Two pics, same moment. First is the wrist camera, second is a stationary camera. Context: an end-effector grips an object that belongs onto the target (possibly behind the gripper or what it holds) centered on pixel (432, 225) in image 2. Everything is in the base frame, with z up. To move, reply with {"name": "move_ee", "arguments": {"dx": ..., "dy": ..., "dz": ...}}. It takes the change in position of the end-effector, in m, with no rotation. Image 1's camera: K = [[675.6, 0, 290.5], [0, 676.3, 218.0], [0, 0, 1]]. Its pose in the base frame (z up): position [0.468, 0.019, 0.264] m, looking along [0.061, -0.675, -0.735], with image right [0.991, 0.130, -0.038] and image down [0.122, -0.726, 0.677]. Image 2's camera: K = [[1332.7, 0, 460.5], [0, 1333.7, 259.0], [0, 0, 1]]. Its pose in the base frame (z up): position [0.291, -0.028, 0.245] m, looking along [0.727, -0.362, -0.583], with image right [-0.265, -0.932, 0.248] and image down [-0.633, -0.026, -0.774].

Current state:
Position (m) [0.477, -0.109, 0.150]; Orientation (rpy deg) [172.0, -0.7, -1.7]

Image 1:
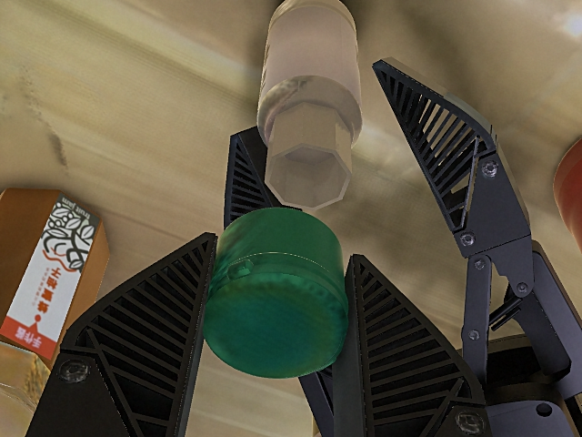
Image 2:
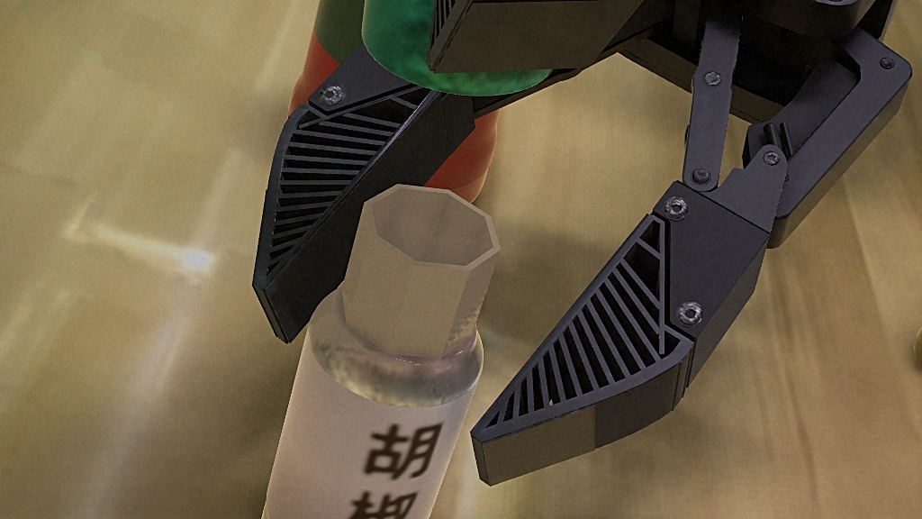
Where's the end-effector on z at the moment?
0.150 m
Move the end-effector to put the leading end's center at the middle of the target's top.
{"name": "move_ee", "arguments": {"dx": 0.008, "dy": -0.009, "dz": -0.045}}
